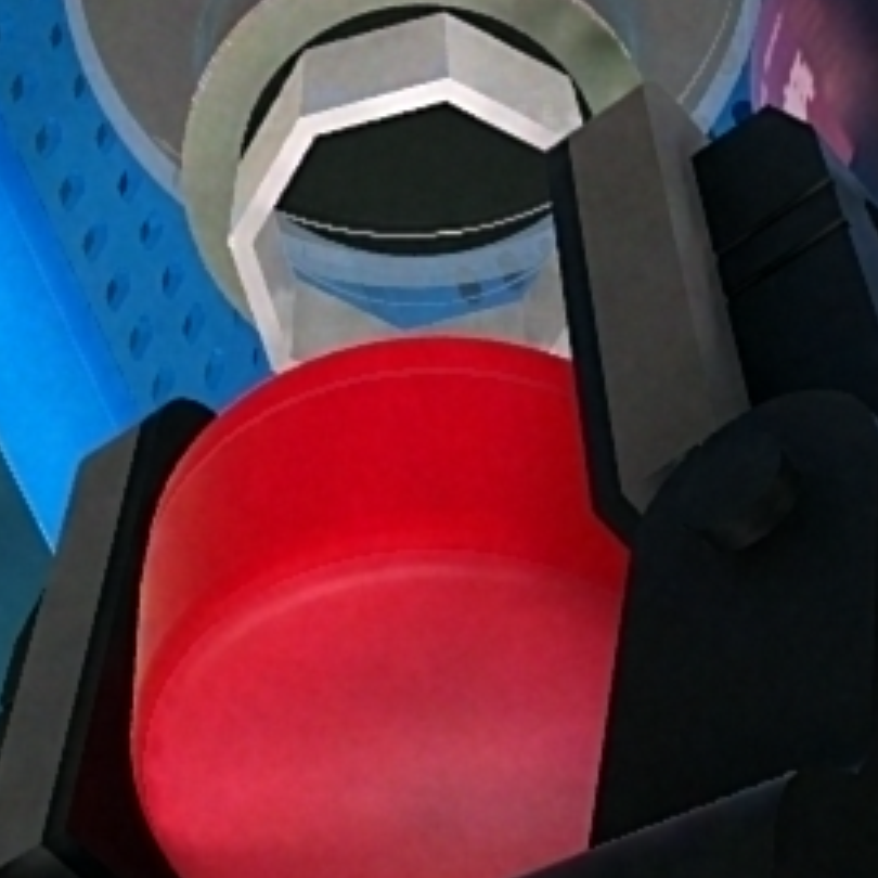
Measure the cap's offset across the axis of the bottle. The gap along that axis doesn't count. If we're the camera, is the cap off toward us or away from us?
away from us

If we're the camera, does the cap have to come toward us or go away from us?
toward us

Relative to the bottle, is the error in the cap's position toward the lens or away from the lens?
Away from the lens

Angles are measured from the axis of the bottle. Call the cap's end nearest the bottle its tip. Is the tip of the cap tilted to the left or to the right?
The tip is tilted to the right.

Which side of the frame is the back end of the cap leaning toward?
Left

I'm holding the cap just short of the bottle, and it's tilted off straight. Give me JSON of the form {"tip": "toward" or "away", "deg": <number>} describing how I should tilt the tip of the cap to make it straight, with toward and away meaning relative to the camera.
{"tip": "away", "deg": 6.4}
